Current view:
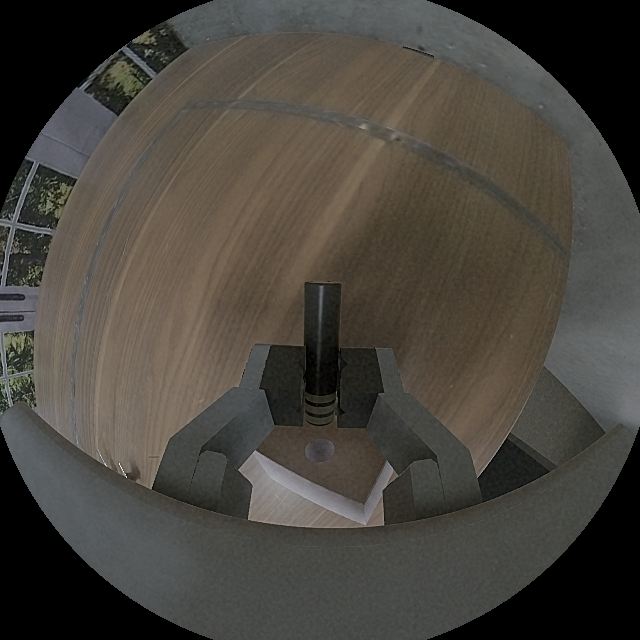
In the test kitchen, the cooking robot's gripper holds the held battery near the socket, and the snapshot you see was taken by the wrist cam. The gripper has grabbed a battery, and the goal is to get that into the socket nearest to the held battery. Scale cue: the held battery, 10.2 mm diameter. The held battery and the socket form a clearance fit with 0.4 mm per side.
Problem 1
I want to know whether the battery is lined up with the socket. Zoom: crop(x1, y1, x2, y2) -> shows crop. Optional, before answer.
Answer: crop(220, 290, 430, 500)
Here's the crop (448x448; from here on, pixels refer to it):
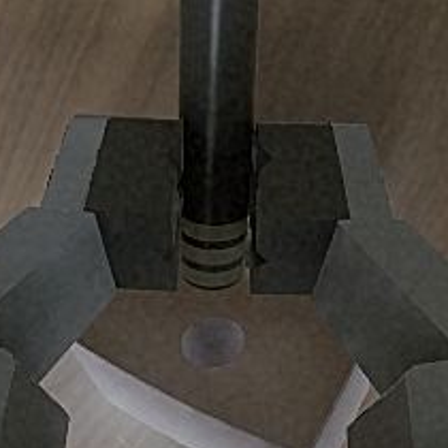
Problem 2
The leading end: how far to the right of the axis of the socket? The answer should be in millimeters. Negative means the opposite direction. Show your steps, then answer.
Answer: Leading end at (211, 276), socket at (212, 341)
Gap along the axis ≈ 15.4 mm
Pushed straight in, it lands at (226, 329)
Its miss has a component of 16.7 px to the right
Scale that way ≈ 5.71 px/mm
Offset = 16.7 / 5.71 = 2.9 mm
So: +2.9
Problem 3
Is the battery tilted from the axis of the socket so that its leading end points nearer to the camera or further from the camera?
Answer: Nearer
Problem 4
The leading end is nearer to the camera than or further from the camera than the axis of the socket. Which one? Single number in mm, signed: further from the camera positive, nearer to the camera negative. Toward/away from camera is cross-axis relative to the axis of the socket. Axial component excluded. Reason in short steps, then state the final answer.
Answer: Leading end at (211, 276), socket at (212, 341)
Gap along the axis ≈ 15.4 mm
Pushed straight in, it lands at (226, 329)
Its miss has a component of 7.9 px further from the camera
Scale that way ≈ 4.51 px/mm
Offset = 7.9 / 4.51 = 1.8 mm
So: +1.8
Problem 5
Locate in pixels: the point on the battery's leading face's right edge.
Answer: (243, 272)
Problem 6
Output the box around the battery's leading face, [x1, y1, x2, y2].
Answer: [178, 257, 244, 297]
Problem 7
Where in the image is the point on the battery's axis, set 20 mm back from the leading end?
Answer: (214, 162)
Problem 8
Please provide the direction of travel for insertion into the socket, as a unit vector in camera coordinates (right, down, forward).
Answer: [0.17, 0.89, 0.42]
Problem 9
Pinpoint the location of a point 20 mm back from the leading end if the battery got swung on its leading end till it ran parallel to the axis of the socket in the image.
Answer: (185, 179)
